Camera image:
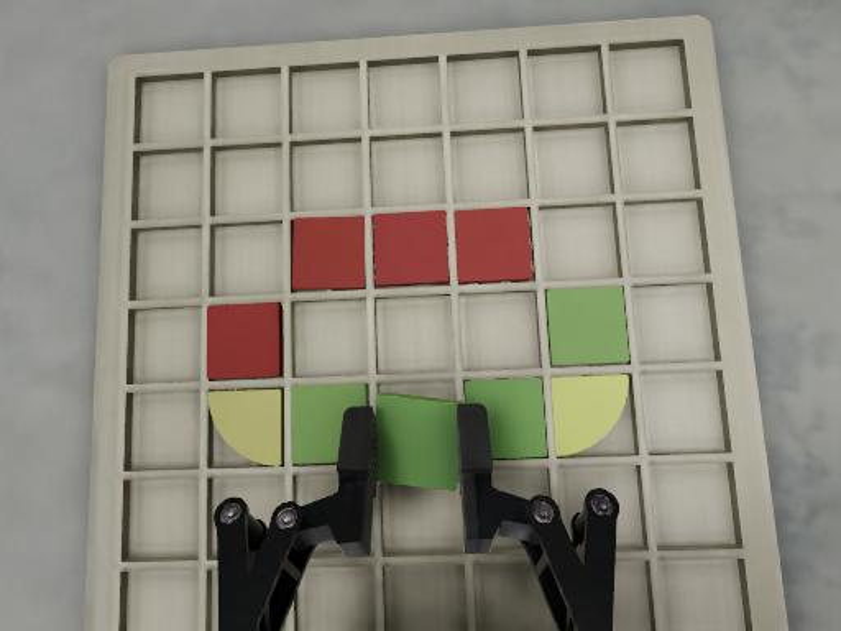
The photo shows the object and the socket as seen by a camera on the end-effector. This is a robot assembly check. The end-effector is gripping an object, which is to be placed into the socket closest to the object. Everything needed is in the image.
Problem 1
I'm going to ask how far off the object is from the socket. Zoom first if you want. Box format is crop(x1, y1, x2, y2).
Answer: crop(340, 350, 510, 520)
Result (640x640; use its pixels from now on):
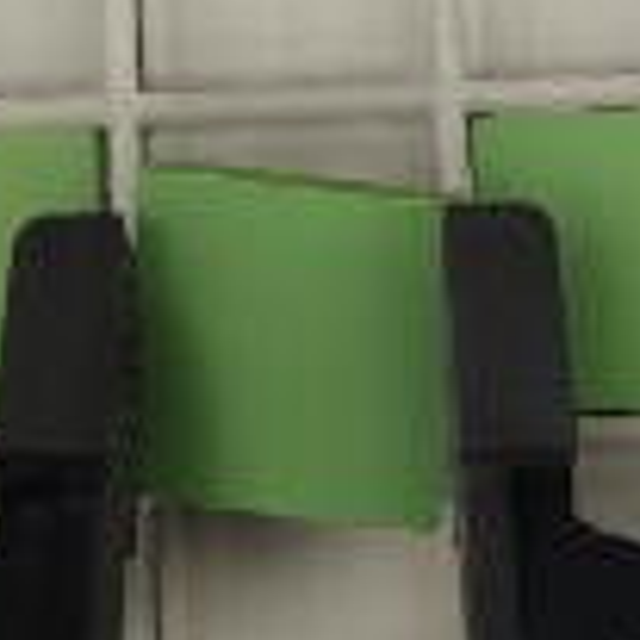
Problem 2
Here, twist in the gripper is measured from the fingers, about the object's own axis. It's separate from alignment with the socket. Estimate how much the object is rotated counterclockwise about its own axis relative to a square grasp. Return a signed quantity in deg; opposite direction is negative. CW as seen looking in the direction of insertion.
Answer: -9
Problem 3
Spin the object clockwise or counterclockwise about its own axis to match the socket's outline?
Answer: counterclockwise
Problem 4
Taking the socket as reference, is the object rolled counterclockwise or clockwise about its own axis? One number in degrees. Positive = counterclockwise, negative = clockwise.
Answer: -9
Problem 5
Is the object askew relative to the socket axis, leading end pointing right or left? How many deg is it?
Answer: Hard to tell from this view: probably between 15 degrees left and 19 degrees right. A closer look or another angle would help.
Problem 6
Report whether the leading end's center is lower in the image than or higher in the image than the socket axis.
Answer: lower
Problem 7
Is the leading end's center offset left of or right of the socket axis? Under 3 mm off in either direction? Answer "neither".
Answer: neither
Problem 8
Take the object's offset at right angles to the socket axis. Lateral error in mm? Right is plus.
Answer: 1 mm
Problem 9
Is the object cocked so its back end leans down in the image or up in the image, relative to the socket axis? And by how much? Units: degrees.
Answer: Unclear from this view: probably between 7 degrees down and 40 degrees down. A closer look or another angle would help.
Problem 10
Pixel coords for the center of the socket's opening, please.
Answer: (292,271)
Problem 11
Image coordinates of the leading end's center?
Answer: (293,336)
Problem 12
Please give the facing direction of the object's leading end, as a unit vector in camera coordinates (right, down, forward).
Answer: [0.03, -0.09, 1.00]
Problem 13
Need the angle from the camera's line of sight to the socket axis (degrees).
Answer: 8
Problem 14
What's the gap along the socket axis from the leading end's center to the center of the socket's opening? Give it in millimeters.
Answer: Unclear when looking along the axis: about 9 to 25 mm. A side view would settle it.
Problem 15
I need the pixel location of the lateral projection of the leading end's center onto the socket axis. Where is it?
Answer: (280,299)
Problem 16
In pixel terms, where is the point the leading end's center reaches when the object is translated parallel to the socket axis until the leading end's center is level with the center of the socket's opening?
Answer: (304,304)
